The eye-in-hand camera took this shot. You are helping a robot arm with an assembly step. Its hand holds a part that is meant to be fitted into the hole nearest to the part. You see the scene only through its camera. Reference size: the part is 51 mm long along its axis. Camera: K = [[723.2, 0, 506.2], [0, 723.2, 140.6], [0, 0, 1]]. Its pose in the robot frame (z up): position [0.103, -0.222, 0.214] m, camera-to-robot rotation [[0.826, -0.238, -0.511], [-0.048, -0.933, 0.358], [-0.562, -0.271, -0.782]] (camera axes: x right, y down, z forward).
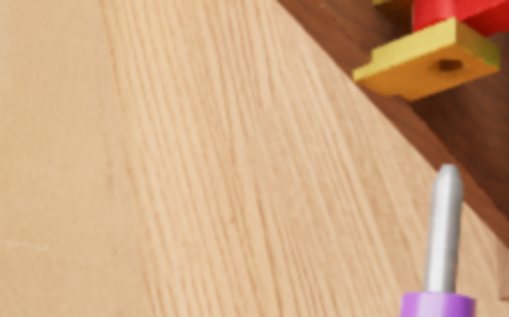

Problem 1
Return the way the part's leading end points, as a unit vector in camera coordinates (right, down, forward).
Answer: [0.05, -0.93, 0.36]

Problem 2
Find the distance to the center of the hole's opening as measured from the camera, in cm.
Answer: 15.4 cm

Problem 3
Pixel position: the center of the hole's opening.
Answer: (448, 68)

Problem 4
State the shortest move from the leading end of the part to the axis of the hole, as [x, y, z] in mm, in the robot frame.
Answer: [-3.4, 0.0, -4.6]

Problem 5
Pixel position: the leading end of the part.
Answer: (449, 165)

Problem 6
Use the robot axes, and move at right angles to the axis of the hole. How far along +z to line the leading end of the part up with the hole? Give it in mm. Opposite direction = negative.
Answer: -4.6

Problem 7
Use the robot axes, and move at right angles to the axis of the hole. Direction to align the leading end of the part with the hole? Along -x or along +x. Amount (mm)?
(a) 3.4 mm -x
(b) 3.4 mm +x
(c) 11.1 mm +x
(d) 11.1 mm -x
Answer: a

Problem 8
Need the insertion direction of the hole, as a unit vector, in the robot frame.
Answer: [0.00, 1.00, 0.00]

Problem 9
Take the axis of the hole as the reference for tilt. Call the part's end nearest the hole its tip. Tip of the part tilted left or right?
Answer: Right

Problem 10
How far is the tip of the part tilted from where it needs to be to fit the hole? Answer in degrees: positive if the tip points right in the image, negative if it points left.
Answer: +6°

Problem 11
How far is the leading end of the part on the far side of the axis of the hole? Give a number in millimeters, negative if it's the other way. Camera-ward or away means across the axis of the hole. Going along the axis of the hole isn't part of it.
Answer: -5.7

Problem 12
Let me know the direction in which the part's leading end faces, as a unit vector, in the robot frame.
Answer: [0.08, 1.00, -0.06]

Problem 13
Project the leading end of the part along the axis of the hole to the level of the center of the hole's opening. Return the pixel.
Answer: (447, 55)
